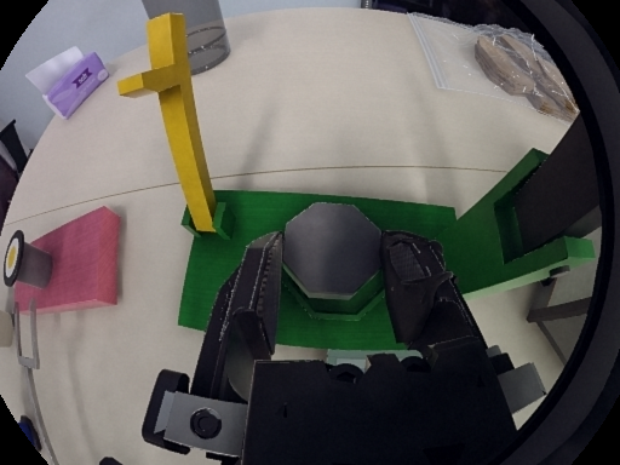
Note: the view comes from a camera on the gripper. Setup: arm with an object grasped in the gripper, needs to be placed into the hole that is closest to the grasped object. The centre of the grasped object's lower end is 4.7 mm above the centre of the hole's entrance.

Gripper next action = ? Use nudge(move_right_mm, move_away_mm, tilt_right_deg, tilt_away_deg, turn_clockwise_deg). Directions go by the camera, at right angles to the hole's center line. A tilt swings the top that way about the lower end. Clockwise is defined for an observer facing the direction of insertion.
nudge(5.1, -3.0, 0, -5, 0)
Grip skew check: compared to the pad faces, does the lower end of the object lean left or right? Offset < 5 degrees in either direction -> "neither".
neither
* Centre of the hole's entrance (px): [338, 265]
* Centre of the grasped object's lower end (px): [331, 254]
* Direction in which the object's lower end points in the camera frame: [-0.01, 0.45, 0.90]
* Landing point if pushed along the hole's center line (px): [330, 256]
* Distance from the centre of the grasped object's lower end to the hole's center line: 5.9 mm
